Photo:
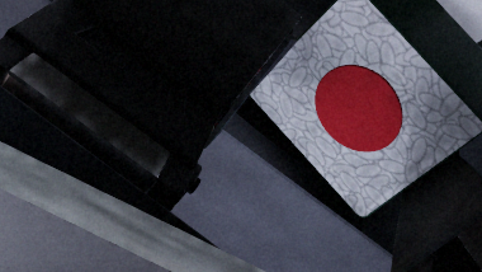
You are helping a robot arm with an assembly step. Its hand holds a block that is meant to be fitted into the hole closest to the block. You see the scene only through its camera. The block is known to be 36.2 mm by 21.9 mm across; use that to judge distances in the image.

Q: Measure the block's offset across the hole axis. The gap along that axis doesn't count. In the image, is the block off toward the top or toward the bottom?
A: Bottom
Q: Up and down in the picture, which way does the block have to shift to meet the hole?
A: Up
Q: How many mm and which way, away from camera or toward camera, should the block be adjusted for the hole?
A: 2.8 mm away from the camera.
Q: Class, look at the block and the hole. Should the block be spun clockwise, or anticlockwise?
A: anticlockwise
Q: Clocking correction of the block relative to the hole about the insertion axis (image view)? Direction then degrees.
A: CCW 20 deg
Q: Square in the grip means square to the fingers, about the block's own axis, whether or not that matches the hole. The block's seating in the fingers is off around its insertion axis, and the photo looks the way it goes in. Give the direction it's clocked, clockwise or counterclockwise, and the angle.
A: clockwise, 14°
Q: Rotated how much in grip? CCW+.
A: -14°
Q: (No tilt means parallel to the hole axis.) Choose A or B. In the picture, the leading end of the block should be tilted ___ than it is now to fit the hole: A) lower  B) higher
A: B
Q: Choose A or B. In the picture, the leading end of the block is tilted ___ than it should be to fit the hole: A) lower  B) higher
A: A
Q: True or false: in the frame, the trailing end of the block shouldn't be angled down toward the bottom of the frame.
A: False
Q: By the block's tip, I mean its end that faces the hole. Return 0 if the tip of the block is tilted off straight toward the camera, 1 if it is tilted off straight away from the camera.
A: 1
